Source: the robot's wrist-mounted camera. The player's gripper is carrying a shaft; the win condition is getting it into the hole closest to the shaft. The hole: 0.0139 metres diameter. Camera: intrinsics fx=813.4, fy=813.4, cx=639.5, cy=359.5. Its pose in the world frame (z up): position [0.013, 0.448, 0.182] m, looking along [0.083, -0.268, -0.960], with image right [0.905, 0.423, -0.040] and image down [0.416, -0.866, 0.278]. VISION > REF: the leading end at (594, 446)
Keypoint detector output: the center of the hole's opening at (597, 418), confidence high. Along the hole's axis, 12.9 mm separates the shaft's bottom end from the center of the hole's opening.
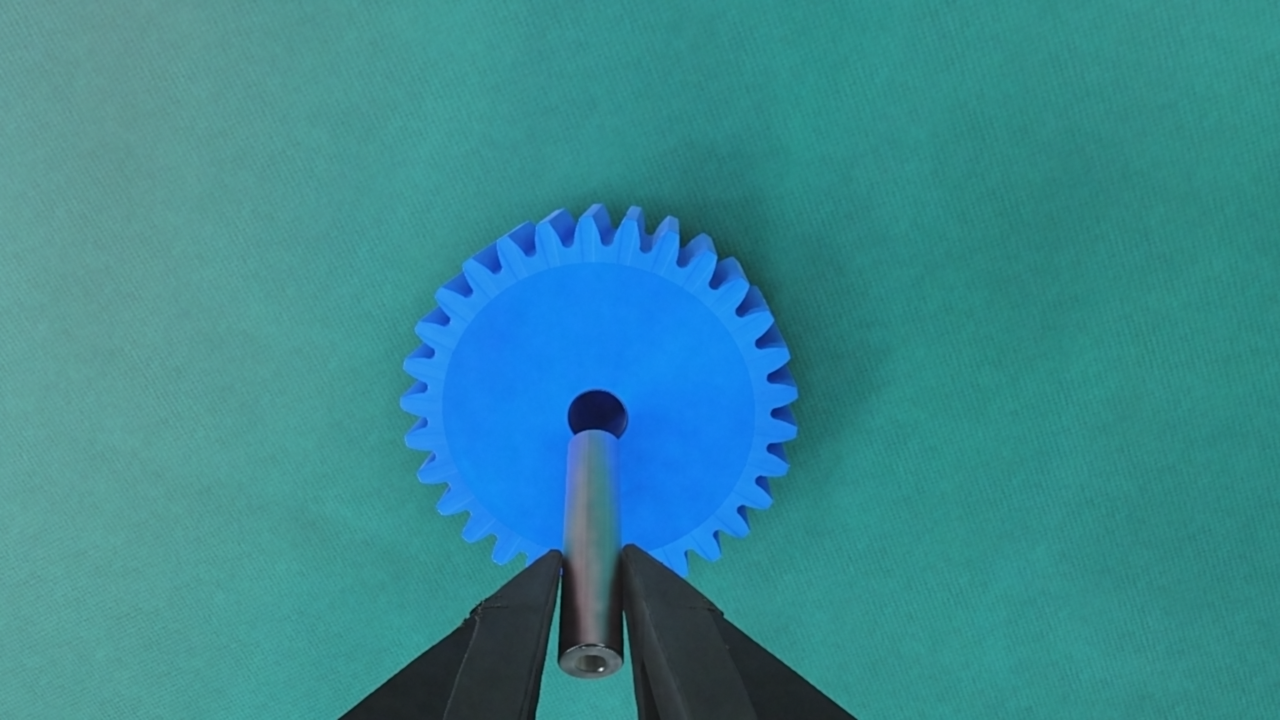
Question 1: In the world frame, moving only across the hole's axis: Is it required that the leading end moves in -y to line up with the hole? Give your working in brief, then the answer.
Move right ≈ -0.9 mm, along [0.98, 0.19, 0.00]
Move away from the camera ≈ -2.1 mm, along [0.19, -0.98, 0.00]
y: -0.9 × 0.19 + -2.1 × -0.98 = 1.9 mm
Answer: no

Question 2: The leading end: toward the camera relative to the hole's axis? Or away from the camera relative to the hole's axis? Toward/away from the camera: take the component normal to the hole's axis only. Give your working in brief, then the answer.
Leading end at (594, 446), hole at (597, 418)
Gap along the axis ≈ 12.9 mm
Pushed straight in, it lands at (599, 426)
Its miss has a component of 8.2 px away from the camera
Scale that way ≈ 3.82 px/mm
Offset = 8.2 / 3.82 = 2.1 mm
Answer: away

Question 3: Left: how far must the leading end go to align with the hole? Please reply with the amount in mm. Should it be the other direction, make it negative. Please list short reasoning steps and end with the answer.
Leading end at (594, 446), hole at (597, 418)
Gap along the axis ≈ 12.9 mm
Pushed straight in, it lands at (599, 426)
Its miss has a component of 3.6 px right
Scale that way ≈ 4.09 px/mm
Offset = 3.6 / 4.09 = 0.9 mm
Answer: +0.9

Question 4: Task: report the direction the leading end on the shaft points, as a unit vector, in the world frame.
[-0.24, 0.35, -0.91]

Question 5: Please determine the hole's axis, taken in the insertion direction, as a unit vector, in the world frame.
[0.00, 0.00, -1.00]

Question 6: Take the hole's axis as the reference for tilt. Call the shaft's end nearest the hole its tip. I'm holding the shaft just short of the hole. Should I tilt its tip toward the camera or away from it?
Away from the camera.

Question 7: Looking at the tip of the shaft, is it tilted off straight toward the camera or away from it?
Toward

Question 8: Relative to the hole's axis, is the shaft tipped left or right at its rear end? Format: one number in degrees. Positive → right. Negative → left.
+9

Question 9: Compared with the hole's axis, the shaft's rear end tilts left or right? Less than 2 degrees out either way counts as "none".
right
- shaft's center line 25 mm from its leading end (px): (592, 535)
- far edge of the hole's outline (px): (591, 443)
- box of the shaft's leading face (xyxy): [568, 428, 620, 464]
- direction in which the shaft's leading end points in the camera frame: [-0.03, -0.65, 0.76]
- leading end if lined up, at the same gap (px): (592, 437)
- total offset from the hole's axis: 2.3 mm
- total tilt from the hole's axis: 25 degrees
